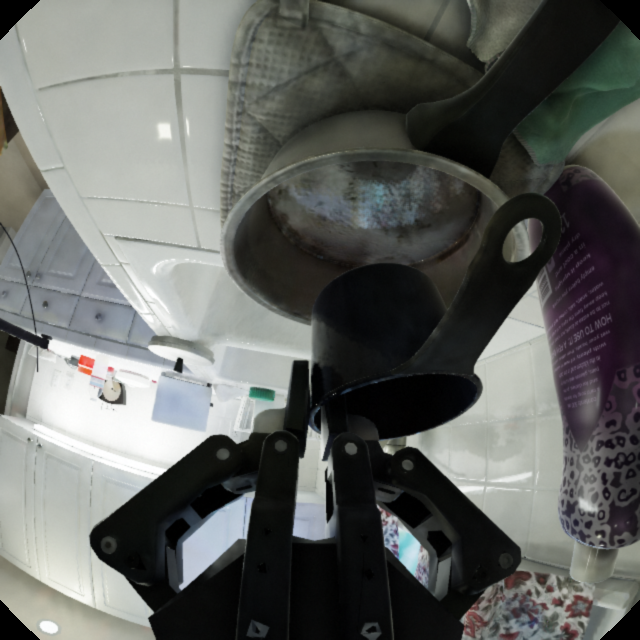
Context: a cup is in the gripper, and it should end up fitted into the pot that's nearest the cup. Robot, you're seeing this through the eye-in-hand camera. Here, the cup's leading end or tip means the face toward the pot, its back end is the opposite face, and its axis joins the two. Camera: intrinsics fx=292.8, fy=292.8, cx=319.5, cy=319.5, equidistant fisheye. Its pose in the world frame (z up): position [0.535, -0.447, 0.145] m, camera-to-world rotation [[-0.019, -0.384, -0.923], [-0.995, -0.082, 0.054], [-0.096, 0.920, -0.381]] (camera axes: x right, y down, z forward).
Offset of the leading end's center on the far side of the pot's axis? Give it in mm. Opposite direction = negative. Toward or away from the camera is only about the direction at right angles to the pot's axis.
10.4
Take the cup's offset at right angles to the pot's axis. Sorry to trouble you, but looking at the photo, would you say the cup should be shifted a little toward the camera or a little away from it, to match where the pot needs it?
toward
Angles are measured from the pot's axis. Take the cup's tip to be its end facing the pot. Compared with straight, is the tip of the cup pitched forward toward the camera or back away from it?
The tip is pitched back away from the camera.
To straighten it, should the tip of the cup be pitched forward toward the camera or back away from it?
The tip should be pitched forward toward the camera.
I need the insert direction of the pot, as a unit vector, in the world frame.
[0.00, 0.00, -1.00]
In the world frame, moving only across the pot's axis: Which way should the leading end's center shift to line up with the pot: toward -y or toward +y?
+y
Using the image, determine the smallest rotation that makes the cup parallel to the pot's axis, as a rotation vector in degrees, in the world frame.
[-8, -17, 0]
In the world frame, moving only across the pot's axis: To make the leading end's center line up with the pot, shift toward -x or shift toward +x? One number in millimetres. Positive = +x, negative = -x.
10.3
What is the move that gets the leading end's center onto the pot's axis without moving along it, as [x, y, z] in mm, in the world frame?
[10.3, 1.5, 0.0]
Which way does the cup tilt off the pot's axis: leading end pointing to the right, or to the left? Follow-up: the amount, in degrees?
11° left
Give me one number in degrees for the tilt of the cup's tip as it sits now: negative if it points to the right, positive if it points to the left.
+11°
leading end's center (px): (376, 309)
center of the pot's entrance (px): (376, 279)
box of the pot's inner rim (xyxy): [232, 159, 521, 331]
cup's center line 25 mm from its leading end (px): (384, 347)
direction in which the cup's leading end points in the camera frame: [-0.04, -0.77, 0.64]
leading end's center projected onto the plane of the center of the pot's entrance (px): (376, 289)
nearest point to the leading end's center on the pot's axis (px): (376, 300)
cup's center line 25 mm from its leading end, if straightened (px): (374, 353)
